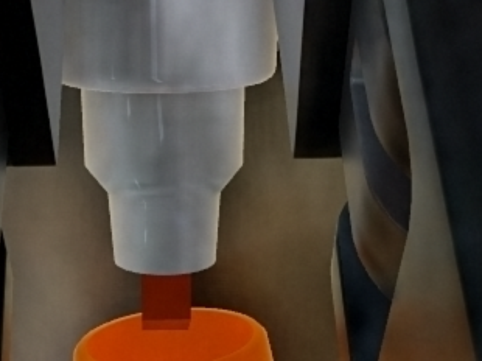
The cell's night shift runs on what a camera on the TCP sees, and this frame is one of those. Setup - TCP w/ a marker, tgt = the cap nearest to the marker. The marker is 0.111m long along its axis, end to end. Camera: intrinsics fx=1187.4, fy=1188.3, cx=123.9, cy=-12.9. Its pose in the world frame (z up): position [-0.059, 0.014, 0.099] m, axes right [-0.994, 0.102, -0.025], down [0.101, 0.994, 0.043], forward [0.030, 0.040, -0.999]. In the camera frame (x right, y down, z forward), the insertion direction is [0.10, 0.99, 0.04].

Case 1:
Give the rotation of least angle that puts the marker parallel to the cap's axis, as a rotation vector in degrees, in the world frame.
[1, 0, 5]
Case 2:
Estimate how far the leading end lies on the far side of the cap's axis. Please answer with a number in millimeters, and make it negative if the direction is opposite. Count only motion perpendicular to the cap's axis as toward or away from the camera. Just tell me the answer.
-5.2
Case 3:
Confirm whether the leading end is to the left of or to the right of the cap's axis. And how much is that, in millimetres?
0.3 mm left
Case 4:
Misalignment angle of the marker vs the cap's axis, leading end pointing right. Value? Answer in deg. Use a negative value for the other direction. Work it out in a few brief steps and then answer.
Leading end at [165, 337]
20 mm back along its center line: [162, 63]
If it were straight, that would be at [137, 63]
The difference has a component of 24.2 px right
At about 13.95 px/mm, that's 24.2 / 13.95 = 1.7 mm
Its back end leans asin(1.7 / 20) = 5° that way, so its leading end points left
Answer: -5
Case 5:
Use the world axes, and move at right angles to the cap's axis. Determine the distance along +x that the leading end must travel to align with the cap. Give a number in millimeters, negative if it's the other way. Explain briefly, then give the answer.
Move right ≈ 0.3 mm, along [-1.00, 0.00, -0.02]
Move to the far side ≈ 5.2 mm, along [0.02, 0.00, -1.00]
x: 0.3 × -1.0 + 5.2 × 0.02 = -0.2 mm
Answer: -0.2
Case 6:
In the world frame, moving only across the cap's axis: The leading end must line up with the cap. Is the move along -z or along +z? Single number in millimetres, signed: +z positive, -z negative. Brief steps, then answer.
Move right ≈ 0.3 mm, along [-1.00, 0.00, -0.02]
Move to the far side ≈ 5.2 mm, along [0.02, 0.00, -1.00]
z: 0.3 × -0.02 + 5.2 × -1.0 = -5.2 mm
Answer: -5.2
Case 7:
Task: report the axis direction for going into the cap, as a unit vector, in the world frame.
[0.00, 1.00, 0.00]
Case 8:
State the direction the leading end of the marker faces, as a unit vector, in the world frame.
[0.09, 1.00, -0.02]
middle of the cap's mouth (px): [169, 338]
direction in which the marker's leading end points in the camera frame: [0.02, 1.00, 0.06]
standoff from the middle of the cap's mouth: 1.9 mm
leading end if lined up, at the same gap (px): [167, 313]
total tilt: 5°
